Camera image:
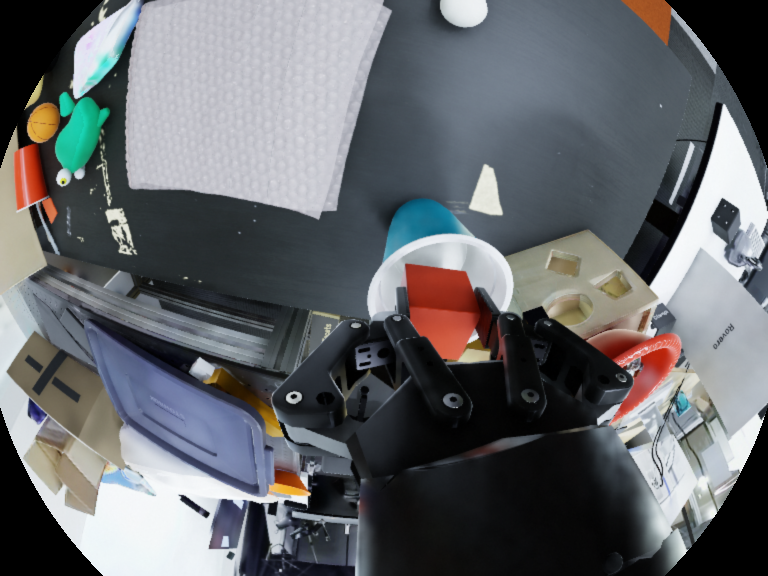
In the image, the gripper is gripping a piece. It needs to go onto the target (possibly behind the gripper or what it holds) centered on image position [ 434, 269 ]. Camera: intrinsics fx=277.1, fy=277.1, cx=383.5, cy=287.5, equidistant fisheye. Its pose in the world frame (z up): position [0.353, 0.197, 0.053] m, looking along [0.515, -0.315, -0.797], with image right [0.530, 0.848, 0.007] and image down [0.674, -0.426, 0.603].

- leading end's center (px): (429, 291)
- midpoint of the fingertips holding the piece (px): (439, 300)
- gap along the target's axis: 24 mm
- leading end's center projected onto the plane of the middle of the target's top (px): (425, 273)
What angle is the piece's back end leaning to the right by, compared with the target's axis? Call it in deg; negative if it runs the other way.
-1
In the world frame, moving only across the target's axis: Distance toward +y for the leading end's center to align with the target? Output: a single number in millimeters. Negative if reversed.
8
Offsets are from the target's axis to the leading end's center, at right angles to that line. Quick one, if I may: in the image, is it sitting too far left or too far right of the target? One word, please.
left
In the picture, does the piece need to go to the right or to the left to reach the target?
It needs to go to the right.
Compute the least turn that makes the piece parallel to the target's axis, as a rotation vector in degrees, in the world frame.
[-1, 0, 0]
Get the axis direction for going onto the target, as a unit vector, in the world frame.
[0.00, 0.00, -1.00]
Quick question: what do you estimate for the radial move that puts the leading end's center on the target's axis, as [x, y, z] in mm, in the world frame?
[0.6, 8.2, 0.0]
